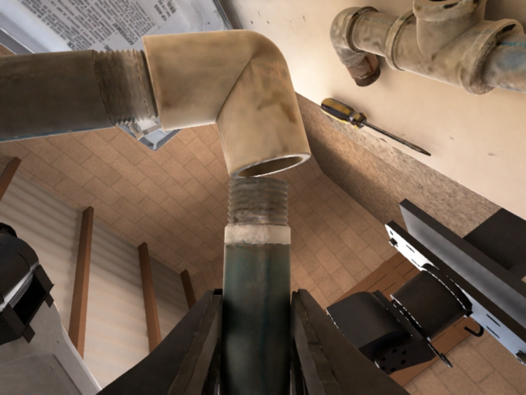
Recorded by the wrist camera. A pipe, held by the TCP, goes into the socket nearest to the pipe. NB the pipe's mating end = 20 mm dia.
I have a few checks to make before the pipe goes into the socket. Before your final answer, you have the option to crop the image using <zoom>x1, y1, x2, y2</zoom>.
<zoom>100, 75, 420, 395</zoom>
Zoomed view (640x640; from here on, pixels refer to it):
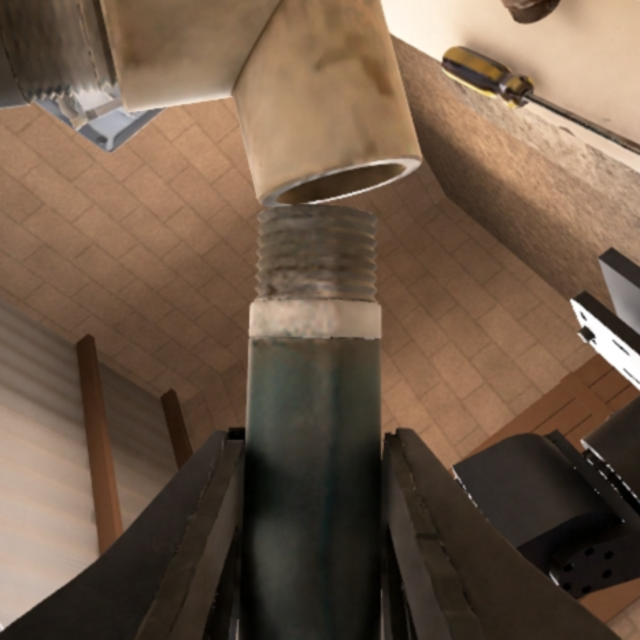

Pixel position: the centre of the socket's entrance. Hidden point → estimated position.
(340, 185)

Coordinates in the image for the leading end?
(317, 217)

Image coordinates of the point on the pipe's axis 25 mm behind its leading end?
(314, 370)

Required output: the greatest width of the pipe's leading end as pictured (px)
121

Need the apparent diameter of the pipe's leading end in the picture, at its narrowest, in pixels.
25

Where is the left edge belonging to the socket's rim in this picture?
(277, 201)

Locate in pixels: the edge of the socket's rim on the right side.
(404, 169)

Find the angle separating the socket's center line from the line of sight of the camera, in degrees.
80

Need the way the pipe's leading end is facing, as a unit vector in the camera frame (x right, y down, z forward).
[0.02, -0.99, 0.17]

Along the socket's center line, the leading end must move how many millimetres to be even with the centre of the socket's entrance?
3.9 mm

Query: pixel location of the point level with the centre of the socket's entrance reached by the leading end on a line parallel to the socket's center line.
(311, 195)

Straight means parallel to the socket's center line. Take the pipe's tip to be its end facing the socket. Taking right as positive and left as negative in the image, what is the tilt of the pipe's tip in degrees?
15°

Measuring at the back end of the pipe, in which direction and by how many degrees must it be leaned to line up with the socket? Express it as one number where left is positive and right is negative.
-15°

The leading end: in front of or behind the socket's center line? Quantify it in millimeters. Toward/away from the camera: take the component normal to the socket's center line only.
2.5 mm behind

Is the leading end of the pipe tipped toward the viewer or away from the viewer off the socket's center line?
away

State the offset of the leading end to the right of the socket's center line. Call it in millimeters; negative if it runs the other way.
-5.0

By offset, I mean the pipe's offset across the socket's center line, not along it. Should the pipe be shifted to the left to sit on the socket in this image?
No

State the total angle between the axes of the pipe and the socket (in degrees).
16
